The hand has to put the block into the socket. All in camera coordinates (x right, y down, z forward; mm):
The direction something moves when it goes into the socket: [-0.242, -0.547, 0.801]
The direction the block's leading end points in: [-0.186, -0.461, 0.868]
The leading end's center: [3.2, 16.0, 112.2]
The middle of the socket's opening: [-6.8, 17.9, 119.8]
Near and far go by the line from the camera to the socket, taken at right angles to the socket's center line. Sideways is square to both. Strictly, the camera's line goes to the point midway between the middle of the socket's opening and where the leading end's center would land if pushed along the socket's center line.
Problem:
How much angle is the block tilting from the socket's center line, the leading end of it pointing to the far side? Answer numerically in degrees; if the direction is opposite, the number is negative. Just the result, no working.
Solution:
6.8

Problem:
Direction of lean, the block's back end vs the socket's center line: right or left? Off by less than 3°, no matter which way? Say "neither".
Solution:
neither

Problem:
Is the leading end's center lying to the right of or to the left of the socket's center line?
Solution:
right

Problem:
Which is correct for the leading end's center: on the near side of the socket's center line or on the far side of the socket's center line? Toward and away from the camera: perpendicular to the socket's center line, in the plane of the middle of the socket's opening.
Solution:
near side
